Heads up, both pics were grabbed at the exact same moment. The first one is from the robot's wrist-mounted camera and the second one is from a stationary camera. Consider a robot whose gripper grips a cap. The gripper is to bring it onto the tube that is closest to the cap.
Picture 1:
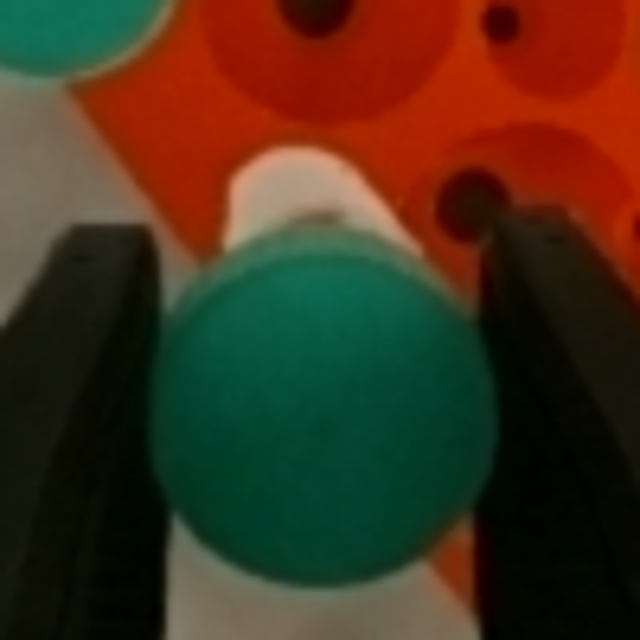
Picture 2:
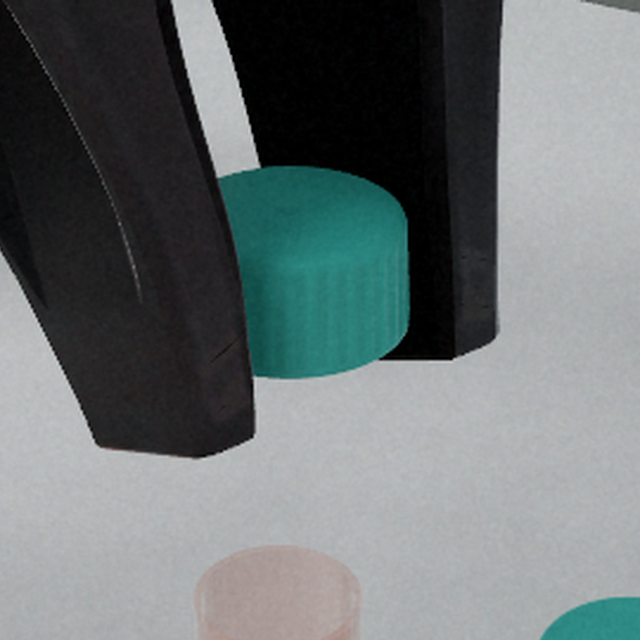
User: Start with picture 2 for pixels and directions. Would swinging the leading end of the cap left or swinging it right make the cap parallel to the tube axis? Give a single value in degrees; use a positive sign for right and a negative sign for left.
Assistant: 0
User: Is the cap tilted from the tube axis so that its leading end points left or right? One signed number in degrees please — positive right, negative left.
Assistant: 0
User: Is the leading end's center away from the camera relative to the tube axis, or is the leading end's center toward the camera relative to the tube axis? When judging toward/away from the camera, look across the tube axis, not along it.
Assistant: Away
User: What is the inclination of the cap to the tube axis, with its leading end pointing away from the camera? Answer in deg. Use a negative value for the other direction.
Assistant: 0
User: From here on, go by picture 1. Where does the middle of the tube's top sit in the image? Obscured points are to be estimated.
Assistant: (329, 306)
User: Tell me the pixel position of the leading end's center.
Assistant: (319, 390)
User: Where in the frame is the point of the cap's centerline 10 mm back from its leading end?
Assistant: (323, 425)
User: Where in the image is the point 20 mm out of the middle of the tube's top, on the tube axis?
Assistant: (339, 352)
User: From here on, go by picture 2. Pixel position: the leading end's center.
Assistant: (289, 319)
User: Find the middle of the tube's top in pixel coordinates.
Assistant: (278, 596)
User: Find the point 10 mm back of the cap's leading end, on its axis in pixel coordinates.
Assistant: (289, 217)
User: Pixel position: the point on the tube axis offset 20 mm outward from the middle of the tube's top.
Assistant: (277, 426)
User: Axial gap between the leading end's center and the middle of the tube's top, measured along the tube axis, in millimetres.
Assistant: 31 mm
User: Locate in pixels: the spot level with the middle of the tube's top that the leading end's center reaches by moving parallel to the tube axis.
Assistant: (289, 587)
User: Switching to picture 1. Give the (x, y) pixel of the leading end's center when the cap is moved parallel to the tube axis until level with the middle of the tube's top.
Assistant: (307, 312)
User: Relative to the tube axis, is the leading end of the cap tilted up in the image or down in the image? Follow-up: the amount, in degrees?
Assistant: 0°
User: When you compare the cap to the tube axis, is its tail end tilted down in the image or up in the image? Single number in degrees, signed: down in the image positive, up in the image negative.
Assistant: 0
